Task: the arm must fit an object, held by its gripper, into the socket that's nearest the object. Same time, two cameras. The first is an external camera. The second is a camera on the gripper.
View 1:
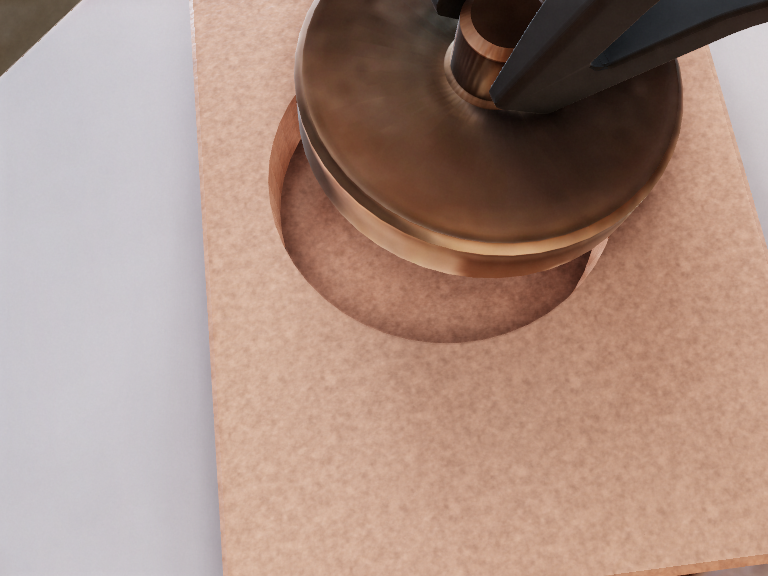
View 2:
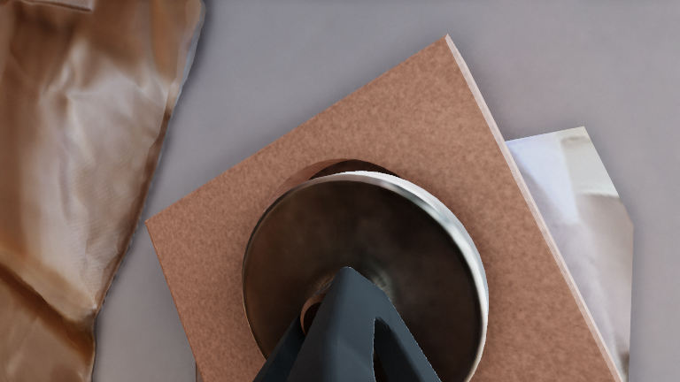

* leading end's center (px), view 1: (478, 110)
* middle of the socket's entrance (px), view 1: (442, 172)
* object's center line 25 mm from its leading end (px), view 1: (505, 26)
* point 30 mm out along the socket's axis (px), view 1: (455, 90)
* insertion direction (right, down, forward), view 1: [0.01, 0.28, 0.96]
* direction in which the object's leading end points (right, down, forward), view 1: [-0.05, 0.31, 0.95]
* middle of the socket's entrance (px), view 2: (342, 266)
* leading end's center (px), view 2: (364, 287)
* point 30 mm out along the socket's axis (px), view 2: (293, 293)
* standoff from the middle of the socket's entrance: 7.9 mm
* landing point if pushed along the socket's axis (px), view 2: (373, 280)
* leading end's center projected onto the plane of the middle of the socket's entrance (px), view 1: (473, 131)
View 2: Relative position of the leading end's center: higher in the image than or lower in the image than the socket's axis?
lower
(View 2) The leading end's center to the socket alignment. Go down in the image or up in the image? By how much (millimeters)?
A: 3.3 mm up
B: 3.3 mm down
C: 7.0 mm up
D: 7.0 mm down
A
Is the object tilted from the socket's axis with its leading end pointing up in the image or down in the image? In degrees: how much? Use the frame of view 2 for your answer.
up, 3°
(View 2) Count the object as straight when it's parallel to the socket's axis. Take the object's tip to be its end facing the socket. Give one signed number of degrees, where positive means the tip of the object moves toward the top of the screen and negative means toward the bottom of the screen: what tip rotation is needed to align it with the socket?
-3
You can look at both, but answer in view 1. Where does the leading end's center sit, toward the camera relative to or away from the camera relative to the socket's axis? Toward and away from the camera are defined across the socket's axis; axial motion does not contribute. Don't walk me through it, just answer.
away
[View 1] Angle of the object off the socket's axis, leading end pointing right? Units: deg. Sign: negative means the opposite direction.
-3
